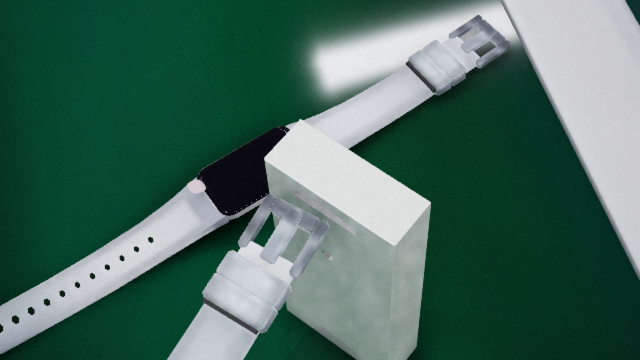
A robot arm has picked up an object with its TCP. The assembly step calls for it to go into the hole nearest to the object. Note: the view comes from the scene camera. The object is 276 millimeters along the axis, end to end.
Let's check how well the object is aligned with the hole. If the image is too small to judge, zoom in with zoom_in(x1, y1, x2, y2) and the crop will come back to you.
zoom_in(180, 90, 450, 360)
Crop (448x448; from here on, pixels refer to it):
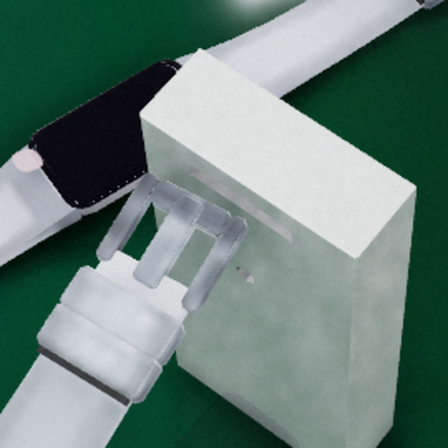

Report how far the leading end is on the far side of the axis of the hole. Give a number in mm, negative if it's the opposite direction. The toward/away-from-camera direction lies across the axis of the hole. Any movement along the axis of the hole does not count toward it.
-1.8

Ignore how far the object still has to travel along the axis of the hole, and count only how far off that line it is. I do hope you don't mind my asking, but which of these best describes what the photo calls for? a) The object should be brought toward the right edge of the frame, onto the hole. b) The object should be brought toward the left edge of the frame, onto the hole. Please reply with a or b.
a

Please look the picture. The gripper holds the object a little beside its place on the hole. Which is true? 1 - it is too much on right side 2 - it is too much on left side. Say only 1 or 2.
2

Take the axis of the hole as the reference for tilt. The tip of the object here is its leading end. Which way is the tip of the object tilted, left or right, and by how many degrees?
Left, 8 degrees

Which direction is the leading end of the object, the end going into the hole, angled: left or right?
left

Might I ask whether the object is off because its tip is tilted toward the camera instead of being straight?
Yes

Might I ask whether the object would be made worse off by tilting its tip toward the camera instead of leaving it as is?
Yes
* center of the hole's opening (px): (240, 201)
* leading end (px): (200, 195)
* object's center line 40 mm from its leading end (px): (67, 394)
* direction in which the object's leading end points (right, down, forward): [0.54, -0.81, 0.22]
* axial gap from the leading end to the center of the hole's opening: 4.6 mm
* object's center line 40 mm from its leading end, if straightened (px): (45, 369)
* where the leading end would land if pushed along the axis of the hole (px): (217, 176)
